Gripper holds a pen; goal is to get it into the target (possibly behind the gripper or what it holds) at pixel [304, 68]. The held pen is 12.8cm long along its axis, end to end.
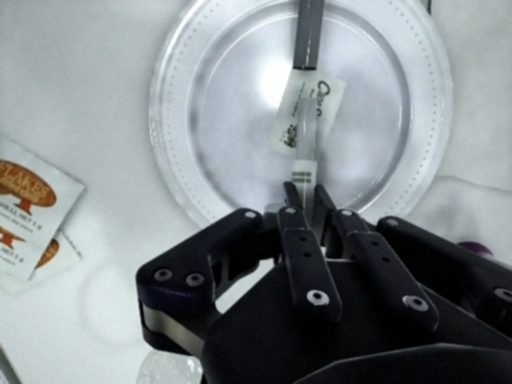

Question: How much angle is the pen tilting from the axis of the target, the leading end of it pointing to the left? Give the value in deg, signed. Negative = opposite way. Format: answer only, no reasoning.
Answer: +3

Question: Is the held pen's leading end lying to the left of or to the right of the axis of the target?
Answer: right

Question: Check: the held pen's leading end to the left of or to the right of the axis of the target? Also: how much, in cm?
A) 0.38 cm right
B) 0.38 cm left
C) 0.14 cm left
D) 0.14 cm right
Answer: A

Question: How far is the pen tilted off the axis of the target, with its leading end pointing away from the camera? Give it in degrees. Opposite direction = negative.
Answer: +15

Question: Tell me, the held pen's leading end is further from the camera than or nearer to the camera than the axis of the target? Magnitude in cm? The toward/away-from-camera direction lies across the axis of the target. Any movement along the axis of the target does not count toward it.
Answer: Can't tell exactly from this view: probably between 0.60 cm nearer and 1.00 cm further. I'd look again from closer, or from another side.
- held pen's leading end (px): [307, 100]
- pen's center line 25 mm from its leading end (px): [305, 142]
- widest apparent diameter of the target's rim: 24 px
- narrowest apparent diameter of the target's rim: 4 px
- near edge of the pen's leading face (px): [307, 97]
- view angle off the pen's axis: 72 deg
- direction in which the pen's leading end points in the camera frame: [0.05, -1.00, -0.02]

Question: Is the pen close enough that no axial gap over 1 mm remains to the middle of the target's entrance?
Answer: no
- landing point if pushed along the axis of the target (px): [311, 67]
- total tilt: 15 deg
